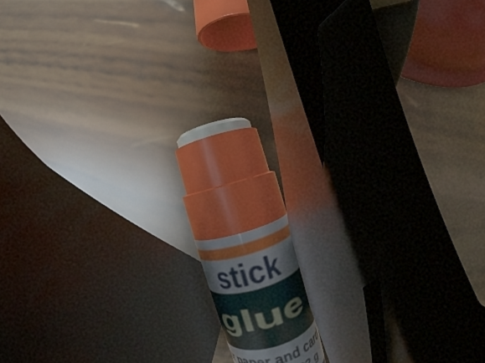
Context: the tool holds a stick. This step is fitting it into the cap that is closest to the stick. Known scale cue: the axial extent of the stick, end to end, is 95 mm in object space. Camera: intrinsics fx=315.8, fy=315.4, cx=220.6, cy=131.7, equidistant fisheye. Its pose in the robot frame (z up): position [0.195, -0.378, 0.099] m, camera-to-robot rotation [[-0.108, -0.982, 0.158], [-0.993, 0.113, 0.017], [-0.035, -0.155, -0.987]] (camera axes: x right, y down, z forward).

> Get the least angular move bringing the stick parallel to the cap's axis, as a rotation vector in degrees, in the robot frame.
[0, 0, -10]

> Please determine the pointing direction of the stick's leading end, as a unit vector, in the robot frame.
[0.99, 0.17, 0.00]

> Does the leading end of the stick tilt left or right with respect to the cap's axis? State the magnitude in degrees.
left, 10°

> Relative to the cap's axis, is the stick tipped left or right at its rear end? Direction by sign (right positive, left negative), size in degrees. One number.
10

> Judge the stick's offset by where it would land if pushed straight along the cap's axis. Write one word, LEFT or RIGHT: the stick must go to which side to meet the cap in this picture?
RIGHT

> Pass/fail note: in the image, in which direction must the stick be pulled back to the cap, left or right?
Right

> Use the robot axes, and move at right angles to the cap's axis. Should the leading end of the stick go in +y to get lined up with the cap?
no
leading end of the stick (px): (212, 129)
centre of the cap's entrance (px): (240, 34)
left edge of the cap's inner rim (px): (200, 39)
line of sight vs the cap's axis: 64°
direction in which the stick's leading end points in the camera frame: [-0.27, -0.95, 0.16]
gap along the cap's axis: 28 mm
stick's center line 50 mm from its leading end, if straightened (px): (232, 304)
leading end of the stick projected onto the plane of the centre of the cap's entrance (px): (203, 38)
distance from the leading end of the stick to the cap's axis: 11 mm
